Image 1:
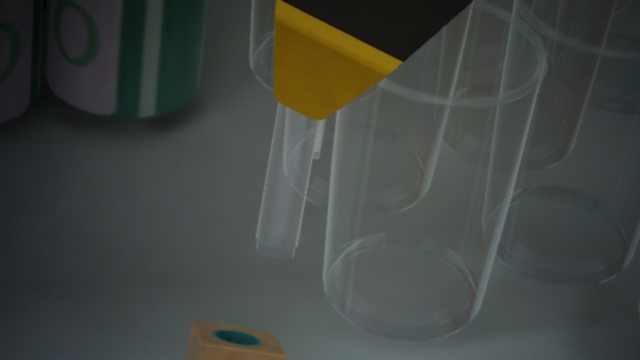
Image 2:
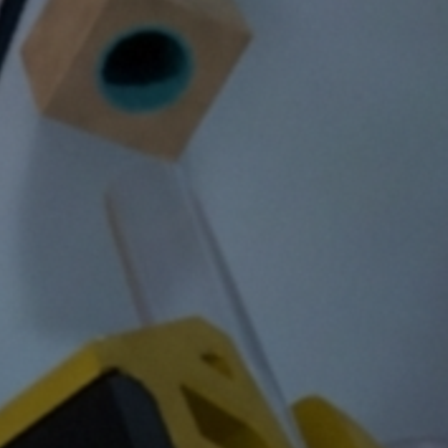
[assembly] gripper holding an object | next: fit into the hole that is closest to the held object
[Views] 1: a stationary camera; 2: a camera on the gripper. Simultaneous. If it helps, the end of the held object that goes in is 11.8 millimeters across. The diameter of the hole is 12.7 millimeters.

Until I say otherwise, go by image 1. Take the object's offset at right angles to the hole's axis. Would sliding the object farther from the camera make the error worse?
No

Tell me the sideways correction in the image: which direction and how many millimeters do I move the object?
Left, 6 mm

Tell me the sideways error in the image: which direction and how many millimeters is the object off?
Right, 6 mm

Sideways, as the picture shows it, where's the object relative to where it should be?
Too far right

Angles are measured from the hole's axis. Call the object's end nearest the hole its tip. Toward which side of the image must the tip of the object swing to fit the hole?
Left

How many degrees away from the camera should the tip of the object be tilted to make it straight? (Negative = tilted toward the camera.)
-4°

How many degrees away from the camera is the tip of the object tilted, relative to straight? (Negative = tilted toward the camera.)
4°
